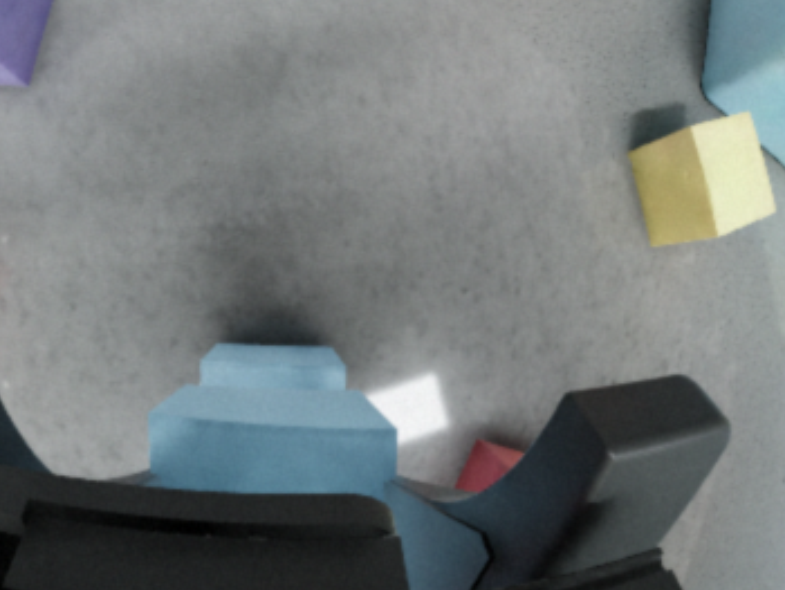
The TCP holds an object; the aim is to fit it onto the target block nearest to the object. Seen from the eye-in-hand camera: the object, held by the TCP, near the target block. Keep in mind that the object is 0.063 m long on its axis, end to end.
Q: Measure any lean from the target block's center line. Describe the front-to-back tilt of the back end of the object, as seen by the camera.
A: Leaning toward the camera
